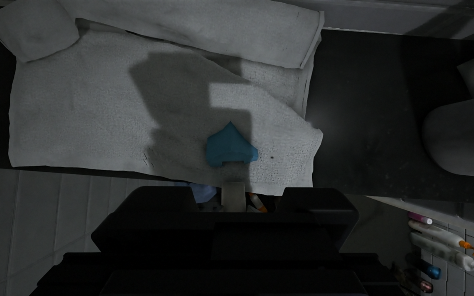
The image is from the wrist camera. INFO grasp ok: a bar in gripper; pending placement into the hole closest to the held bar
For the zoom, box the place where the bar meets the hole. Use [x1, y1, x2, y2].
[170, 130, 270, 230]
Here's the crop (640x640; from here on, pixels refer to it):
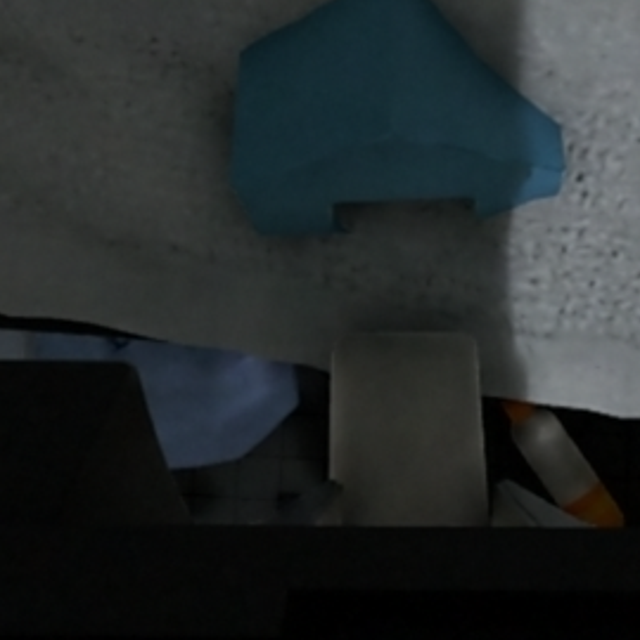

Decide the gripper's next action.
Swing the bar's back end 2 degrees to the far side, pivoting on its leading end. Roll it 9 degrees counterclockwise, as seen from its back end. Shift the bar 0.63 cm to the near side. Then guide it straight in.

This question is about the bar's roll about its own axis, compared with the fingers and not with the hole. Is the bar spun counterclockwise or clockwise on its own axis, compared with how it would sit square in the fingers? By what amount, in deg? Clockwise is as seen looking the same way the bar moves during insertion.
clockwise, 6 degrees

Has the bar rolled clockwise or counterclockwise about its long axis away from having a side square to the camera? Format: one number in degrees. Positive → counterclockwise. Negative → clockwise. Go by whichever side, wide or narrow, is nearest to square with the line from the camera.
-6

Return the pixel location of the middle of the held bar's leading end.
(402, 338)

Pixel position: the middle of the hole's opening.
(402, 215)

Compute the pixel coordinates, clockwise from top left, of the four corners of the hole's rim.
(323, 202), (477, 196), (475, 227), (333, 233)

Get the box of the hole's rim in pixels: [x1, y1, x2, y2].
[323, 196, 477, 233]

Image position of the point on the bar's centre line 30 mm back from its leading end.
(410, 515)

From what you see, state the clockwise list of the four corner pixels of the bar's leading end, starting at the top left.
(336, 329), (473, 327), (463, 347), (333, 350)

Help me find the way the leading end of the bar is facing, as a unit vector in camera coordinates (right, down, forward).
[-0.06, -0.86, 0.50]

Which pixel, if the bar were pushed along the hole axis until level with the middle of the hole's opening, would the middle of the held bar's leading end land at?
(400, 227)
